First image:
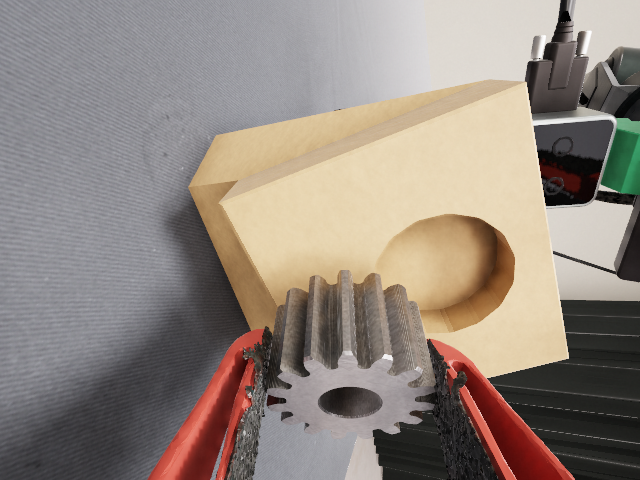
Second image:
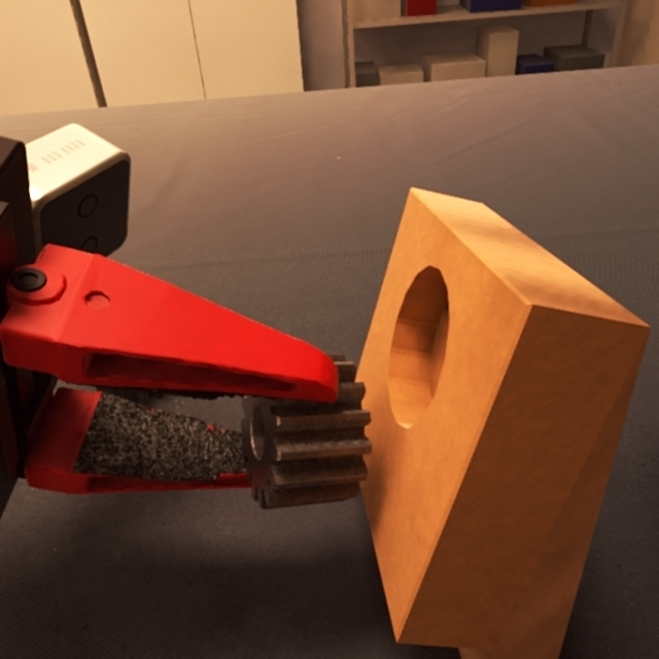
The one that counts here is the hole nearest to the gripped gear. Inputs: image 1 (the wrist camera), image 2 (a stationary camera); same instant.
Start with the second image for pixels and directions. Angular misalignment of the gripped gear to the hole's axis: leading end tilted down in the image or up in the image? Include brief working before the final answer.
Leading end at (342, 425)
20 mm back along its center line: (276, 429)
If it were straight, that would be at (275, 416)
The difference has a component of 12.4 px down in the image
At about 3.58 px/mm, that's 12.4 / 3.58 = 3.5 mm
Its rear end leans asin(3.5 / 20) = 10° that way, so its leading end points up in the image
Final answer: Up
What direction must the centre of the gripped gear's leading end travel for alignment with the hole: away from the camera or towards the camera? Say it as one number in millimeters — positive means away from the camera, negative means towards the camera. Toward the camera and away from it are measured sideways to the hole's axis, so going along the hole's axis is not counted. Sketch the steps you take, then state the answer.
The second image: leading end at (342, 425), hole at (415, 346)
The first image: leading end at (347, 319), hole at (442, 278)
Let g be the gap along the axis, d the offset away from the second image's camera, and s the offset downward in the second image
s ≈ 25.1 mm
In the second image it looks 16.7 mm out along the axis: 0.94 g + 0.33 d - 0.03 s = 16.7
In the first image it looks -0.1 mm out along the axis: 0.57 g - 0.77 d + 0.29 s = -0.1
Solving: g = 12.1 mm, d = 18.5 mm
Final answer: -18.5
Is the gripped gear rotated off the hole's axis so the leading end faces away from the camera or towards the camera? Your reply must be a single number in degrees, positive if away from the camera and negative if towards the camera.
+9
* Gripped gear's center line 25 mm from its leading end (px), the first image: (349, 401)
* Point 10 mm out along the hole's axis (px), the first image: (451, 296)
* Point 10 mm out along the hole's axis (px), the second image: (379, 340)
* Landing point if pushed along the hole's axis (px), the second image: (381, 431)
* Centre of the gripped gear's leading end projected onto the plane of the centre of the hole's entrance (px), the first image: (346, 296)
